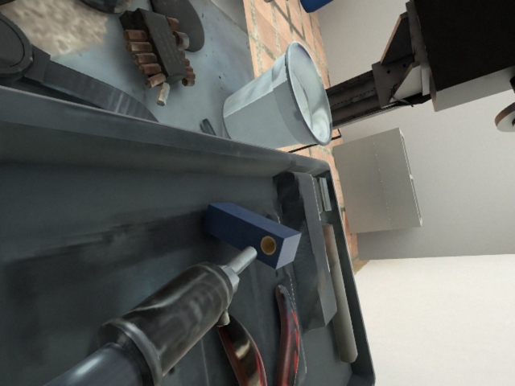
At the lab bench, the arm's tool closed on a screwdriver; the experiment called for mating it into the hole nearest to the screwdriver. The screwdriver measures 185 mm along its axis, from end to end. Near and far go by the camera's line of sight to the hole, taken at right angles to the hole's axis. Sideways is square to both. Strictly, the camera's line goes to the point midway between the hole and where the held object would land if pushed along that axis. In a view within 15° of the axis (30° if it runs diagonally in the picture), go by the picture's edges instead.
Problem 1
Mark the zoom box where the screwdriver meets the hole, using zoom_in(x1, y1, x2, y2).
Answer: zoom_in(200, 210, 300, 310)
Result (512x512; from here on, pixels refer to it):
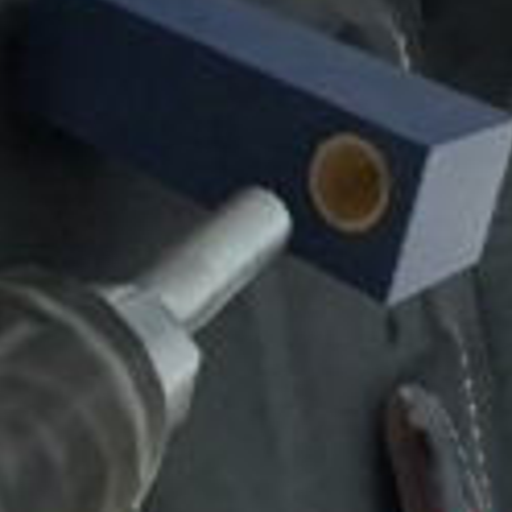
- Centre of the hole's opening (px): (348, 182)
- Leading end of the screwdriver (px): (262, 216)
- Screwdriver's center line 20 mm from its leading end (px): (162, 302)
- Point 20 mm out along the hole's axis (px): (249, 216)
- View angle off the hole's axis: 33°
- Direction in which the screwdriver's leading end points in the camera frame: [0.46, -0.22, 0.86]
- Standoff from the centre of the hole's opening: 15 mm
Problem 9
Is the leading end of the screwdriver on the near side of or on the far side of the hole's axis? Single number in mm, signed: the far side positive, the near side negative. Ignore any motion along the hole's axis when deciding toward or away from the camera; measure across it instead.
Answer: +2
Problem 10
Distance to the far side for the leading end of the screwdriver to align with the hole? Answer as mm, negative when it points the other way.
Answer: -2
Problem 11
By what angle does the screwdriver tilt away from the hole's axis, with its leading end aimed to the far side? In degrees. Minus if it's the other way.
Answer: 0
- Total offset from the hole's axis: 2 mm
